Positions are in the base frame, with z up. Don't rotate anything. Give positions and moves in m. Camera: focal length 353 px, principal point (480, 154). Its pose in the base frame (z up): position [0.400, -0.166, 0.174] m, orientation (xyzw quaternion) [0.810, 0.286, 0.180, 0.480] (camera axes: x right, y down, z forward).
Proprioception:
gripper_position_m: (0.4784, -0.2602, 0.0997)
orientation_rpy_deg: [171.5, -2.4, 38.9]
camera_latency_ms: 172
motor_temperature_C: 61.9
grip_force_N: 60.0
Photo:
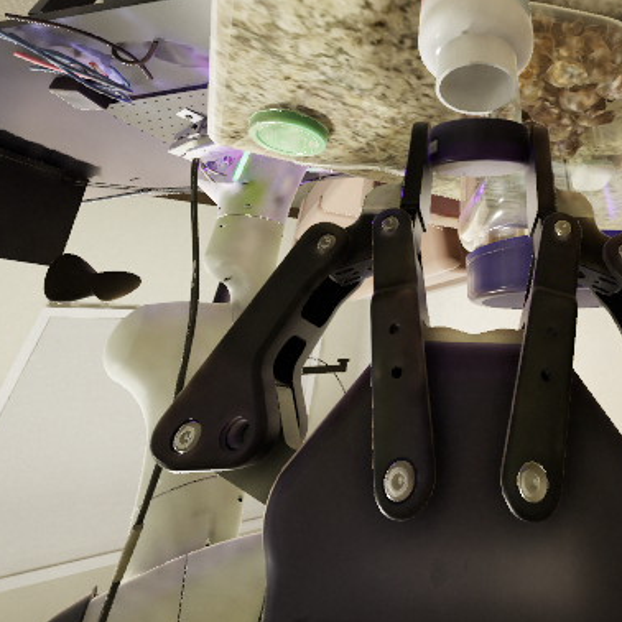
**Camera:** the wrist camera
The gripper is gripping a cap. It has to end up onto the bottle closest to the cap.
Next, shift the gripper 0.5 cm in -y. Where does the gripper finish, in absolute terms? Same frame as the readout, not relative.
(0.4784, -0.2652, 0.0997)
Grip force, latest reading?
60.0 N
